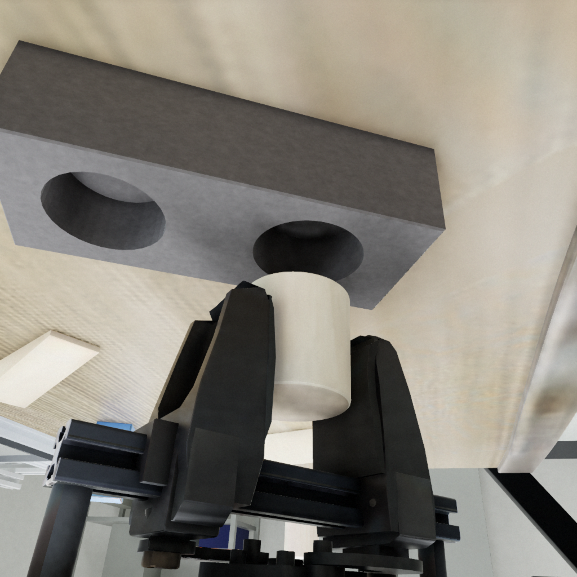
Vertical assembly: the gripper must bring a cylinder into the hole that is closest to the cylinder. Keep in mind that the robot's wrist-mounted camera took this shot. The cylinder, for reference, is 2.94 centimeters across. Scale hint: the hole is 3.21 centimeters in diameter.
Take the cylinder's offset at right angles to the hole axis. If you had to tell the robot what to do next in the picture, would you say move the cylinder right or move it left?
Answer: I'd say move it right.
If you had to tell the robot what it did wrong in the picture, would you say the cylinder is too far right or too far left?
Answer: I'd say it's too far left.
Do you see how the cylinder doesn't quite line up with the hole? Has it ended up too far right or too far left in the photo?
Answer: It's ended up too far left.
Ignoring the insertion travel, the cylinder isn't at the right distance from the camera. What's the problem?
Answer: It's too far from the camera.
